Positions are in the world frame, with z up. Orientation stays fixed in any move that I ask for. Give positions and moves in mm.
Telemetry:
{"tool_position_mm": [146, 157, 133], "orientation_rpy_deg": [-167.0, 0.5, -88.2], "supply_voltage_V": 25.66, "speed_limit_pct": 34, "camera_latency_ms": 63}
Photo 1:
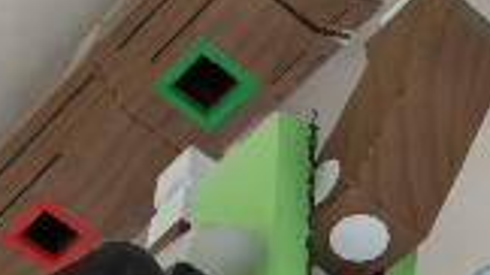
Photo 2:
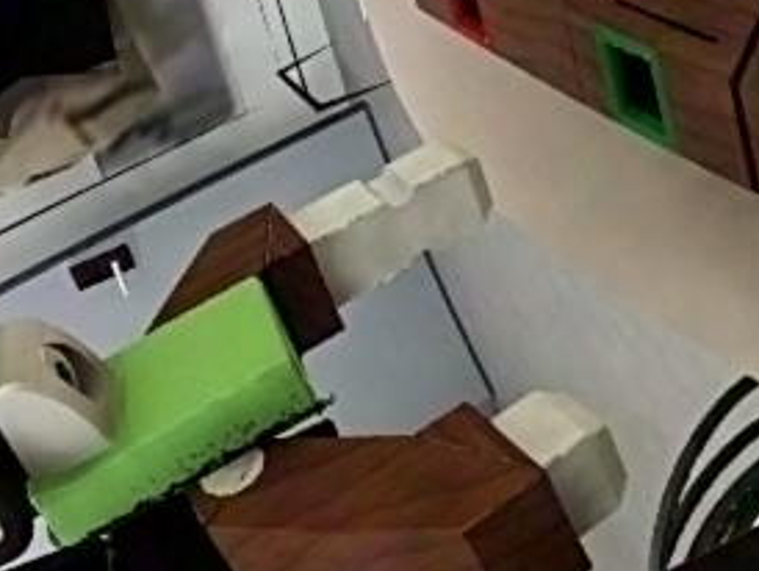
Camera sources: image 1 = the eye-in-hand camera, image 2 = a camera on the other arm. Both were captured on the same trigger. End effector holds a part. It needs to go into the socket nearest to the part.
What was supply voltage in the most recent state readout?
25.66 V
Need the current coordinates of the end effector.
[146, 157, 133]
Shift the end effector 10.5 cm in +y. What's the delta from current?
[0, 105, 0]
